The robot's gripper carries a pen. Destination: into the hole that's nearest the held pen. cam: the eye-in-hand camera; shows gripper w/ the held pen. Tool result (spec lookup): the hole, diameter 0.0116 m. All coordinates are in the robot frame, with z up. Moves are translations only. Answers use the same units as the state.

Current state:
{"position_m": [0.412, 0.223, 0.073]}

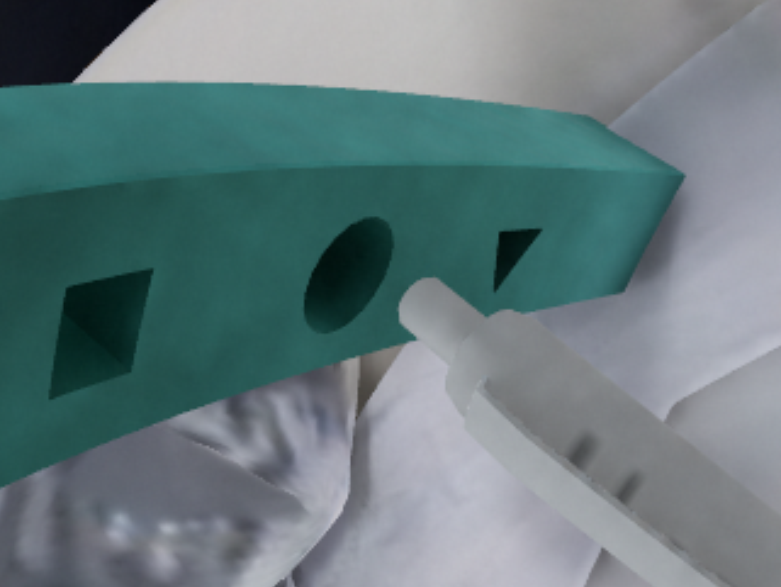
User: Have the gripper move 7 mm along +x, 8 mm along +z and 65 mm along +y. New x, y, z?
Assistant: [0.419, 0.288, 0.081]
